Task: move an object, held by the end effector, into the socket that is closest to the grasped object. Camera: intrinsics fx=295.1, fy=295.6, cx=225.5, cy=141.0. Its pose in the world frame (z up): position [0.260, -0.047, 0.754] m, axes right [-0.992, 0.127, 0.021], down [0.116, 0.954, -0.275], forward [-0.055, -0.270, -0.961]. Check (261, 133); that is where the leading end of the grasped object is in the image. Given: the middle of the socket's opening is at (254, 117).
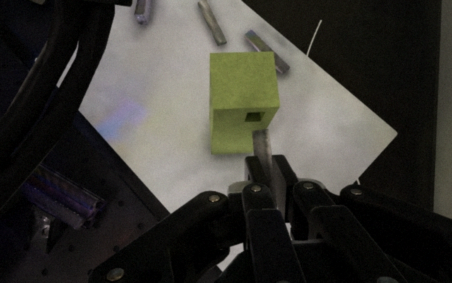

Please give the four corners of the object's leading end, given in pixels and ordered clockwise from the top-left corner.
(251, 130), (268, 127), (270, 137), (254, 139)
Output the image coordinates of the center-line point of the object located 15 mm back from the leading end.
(263, 157)
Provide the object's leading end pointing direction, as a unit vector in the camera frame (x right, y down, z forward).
[-0.05, -0.93, 0.35]
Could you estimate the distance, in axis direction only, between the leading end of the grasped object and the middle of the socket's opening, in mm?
10 mm
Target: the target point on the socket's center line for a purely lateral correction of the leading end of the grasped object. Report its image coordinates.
(256, 132)
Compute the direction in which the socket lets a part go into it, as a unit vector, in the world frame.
[-0.06, -1.00, 0.00]
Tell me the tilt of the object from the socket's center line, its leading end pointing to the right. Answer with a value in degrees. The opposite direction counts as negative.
0
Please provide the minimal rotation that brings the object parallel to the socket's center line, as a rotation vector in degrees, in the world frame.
[-5, 0, 1]
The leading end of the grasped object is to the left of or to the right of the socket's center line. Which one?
Right
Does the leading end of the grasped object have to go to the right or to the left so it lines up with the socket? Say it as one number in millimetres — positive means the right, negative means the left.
-3
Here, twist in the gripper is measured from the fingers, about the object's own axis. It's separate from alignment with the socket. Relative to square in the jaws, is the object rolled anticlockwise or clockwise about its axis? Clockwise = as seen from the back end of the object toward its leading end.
Anticlockwise
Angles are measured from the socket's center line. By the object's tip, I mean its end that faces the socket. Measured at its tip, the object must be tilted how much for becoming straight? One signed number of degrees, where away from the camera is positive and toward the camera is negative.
-5°
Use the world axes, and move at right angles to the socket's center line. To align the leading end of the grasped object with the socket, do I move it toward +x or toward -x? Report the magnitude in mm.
+x, 3 mm
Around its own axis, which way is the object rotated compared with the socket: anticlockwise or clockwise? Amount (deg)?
Anticlockwise, 15°
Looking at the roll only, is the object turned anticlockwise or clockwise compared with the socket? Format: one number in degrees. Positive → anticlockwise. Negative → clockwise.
+15
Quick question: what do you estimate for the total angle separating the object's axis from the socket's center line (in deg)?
5°
